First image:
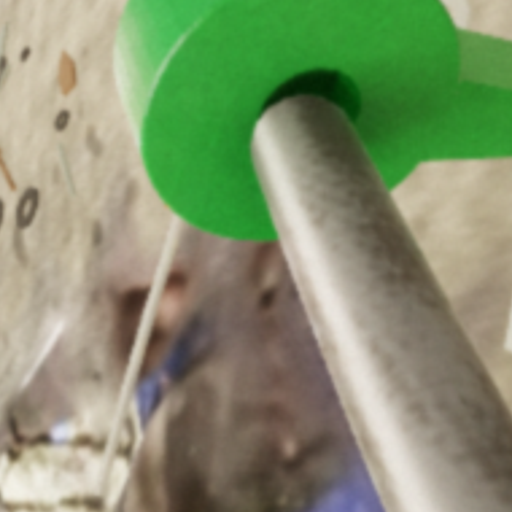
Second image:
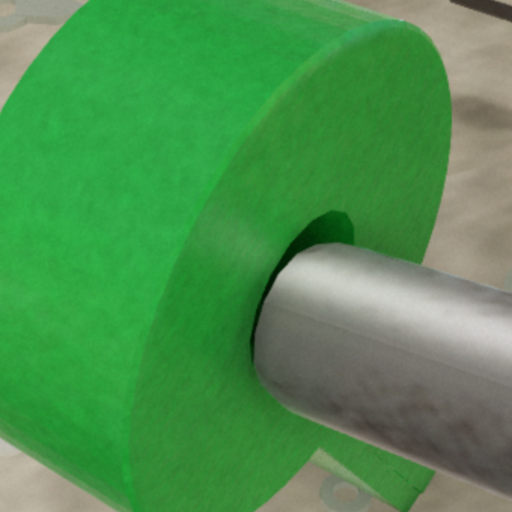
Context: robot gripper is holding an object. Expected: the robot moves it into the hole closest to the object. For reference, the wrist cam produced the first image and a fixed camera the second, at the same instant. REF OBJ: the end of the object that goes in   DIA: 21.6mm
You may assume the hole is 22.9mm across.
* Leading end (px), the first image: (299, 136)
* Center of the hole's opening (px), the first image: (310, 114)
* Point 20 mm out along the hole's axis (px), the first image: (347, 175)
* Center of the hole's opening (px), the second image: (303, 294)
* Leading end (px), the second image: (302, 321)
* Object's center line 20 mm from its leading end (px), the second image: (449, 373)
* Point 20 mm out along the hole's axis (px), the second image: (447, 362)
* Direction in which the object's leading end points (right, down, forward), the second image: [-0.67, -0.27, 0.69]
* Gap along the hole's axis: 2.7 mm
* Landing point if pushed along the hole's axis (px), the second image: (283, 312)
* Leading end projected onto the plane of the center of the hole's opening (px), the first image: (294, 128)

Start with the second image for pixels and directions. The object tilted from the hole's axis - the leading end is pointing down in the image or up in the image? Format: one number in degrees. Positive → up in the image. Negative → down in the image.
-6

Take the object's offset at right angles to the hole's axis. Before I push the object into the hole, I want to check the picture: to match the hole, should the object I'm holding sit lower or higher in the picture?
higher

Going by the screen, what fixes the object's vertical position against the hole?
Bring it higher

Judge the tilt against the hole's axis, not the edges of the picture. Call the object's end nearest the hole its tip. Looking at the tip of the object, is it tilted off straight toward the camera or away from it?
Away

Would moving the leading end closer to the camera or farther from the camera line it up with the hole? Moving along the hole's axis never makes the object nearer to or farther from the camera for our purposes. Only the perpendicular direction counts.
Farther

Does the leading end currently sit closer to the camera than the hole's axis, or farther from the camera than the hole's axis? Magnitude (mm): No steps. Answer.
Closer, 3.2 mm
